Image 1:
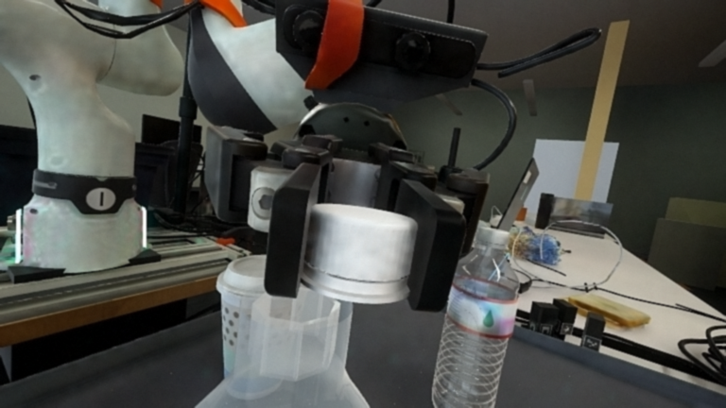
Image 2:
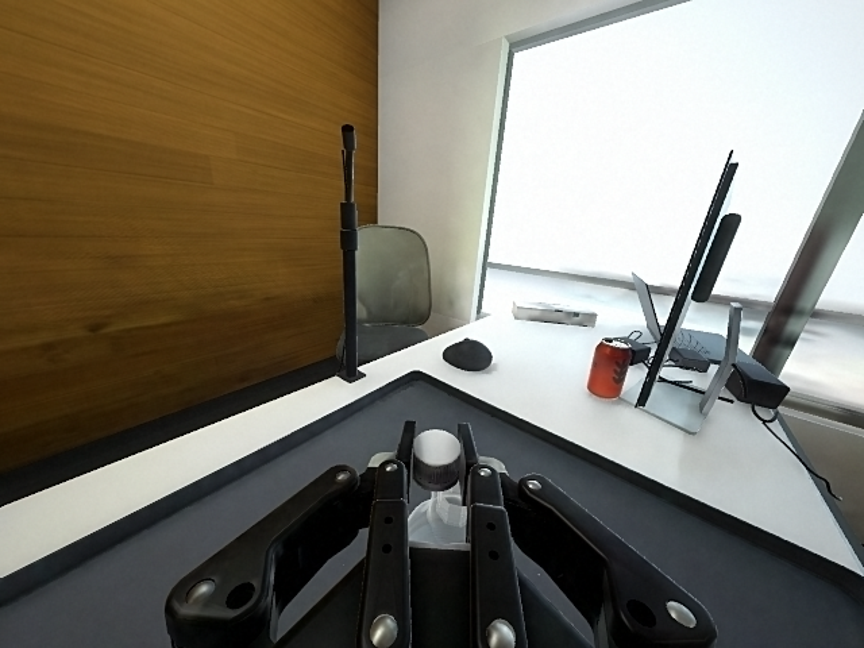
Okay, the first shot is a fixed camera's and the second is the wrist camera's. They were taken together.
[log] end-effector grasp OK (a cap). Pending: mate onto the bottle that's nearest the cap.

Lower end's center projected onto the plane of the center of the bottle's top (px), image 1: (349, 315)
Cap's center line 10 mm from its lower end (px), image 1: (360, 239)
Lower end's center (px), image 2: (435, 469)
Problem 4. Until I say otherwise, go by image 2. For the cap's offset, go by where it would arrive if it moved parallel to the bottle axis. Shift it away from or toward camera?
Toward
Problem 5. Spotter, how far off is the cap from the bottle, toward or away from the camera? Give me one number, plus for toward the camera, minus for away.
-2 mm
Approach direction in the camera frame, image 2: [-0.07, 0.94, 0.32]
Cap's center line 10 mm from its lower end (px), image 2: (436, 455)
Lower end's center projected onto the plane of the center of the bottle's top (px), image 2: (434, 482)
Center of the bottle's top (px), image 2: (457, 490)
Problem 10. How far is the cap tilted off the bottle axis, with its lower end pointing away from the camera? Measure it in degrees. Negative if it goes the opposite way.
1
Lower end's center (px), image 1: (354, 279)
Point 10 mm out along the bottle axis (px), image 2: (459, 475)
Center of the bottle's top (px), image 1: (298, 303)
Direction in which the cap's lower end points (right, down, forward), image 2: [-0.05, 0.94, 0.34]
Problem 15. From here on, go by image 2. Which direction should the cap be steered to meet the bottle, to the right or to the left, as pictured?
It should be steered to the right.
